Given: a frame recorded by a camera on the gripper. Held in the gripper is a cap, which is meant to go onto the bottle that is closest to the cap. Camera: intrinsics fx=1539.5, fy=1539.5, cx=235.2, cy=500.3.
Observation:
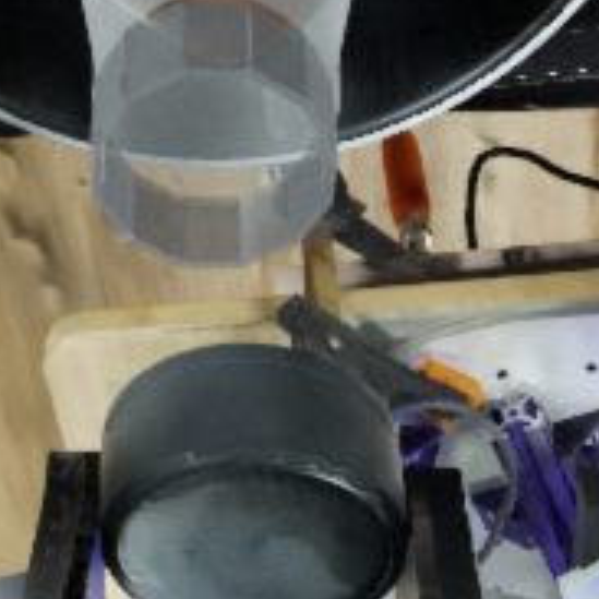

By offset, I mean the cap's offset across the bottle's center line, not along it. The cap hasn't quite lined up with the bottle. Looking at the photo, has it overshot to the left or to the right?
It has overshot to the right.
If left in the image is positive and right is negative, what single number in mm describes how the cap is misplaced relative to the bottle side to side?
-4 mm
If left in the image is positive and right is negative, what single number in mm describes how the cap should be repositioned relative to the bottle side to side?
+4 mm
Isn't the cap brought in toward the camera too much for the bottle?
No
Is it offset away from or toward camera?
Away
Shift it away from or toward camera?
Toward
